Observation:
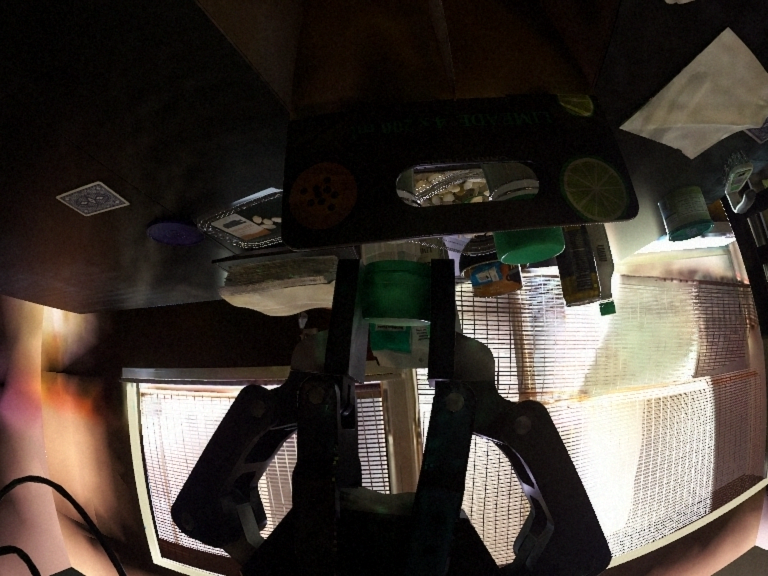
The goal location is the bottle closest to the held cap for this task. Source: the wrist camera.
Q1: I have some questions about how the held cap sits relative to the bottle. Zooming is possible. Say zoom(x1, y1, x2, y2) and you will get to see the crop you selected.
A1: zoom(340, 200, 470, 330)
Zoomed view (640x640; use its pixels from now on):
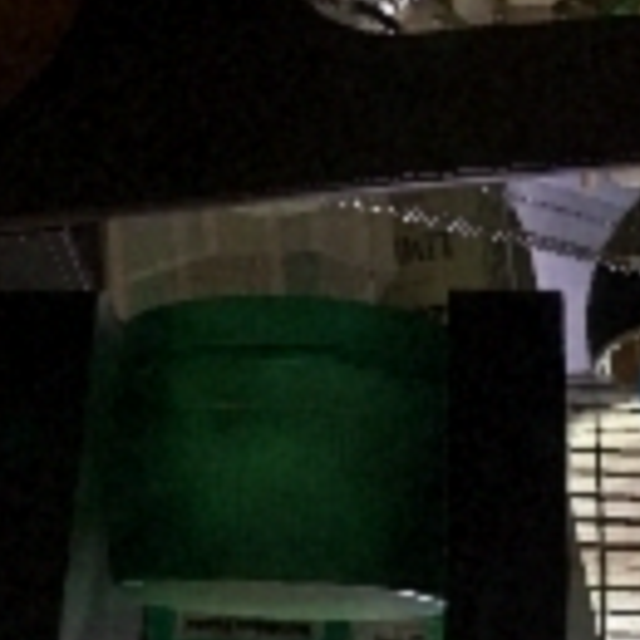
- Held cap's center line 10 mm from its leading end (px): (288,484)

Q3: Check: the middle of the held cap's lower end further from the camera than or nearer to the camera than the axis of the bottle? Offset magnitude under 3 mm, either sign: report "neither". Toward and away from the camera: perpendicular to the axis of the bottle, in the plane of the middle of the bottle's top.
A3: neither
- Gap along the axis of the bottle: 3 mm

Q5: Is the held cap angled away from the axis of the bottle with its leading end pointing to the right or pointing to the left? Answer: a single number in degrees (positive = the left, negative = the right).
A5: -7
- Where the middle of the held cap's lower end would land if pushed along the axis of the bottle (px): (290,297)
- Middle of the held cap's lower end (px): (294,344)
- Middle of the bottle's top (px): (248,293)
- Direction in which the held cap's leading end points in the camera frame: [0.05, -0.98, 0.21]
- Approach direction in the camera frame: [-0.08, -0.97, 0.22]

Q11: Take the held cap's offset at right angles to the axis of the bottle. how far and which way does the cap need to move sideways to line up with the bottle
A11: 3 mm left

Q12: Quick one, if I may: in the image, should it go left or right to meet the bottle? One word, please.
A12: left
